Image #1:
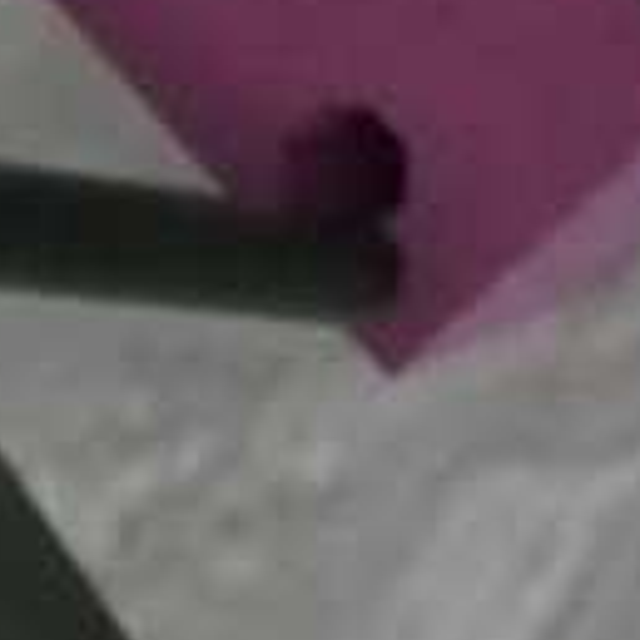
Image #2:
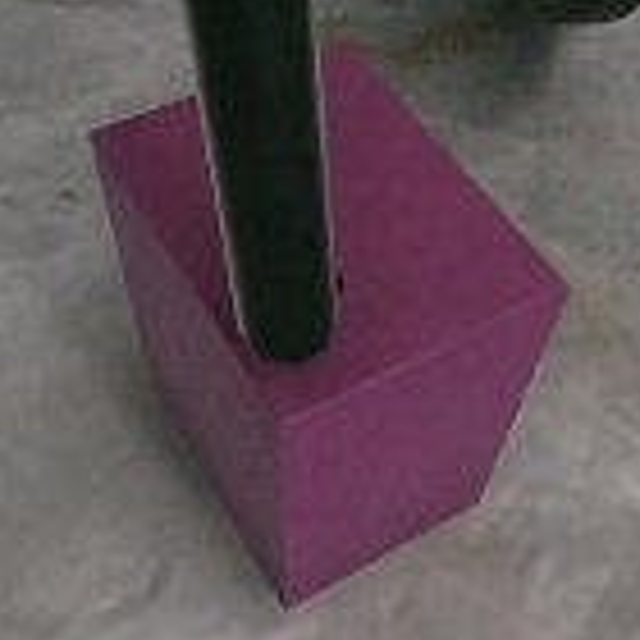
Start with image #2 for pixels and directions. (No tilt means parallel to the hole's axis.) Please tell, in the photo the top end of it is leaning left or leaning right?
left
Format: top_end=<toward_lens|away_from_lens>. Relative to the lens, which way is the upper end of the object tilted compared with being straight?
top_end=away_from_lens
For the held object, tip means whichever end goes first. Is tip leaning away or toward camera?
toward
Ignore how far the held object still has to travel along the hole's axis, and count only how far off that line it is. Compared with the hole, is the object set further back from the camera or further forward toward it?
Further forward
